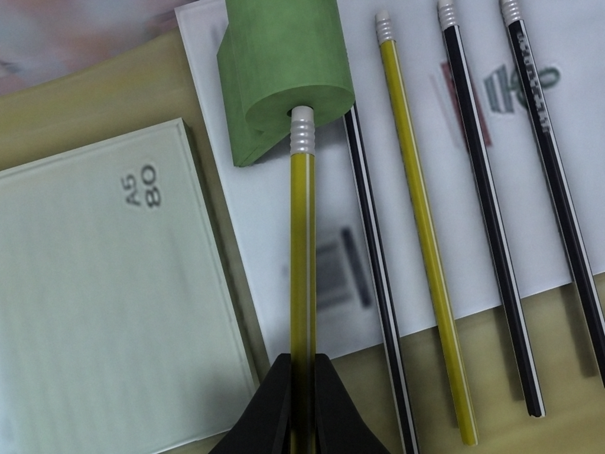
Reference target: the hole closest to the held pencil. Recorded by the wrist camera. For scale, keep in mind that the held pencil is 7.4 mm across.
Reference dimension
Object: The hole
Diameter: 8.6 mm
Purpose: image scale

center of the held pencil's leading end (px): [302, 109]
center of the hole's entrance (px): [300, 111]
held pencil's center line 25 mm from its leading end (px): [302, 188]
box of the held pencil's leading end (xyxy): [291, 104, 313, 114]
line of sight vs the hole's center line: 68.0°
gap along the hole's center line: 0.11 cm
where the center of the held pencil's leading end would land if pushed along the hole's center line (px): [301, 105]
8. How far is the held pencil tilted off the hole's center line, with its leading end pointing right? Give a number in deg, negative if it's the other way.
9.3
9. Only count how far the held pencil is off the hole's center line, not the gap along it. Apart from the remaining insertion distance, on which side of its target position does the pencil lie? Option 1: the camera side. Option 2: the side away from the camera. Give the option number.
1
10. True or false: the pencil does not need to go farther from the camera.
False
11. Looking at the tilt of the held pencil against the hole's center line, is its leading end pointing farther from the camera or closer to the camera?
farther
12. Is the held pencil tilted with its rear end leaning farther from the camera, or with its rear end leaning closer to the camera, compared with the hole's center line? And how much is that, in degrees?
4.1° closer
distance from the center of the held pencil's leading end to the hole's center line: 0.43 cm
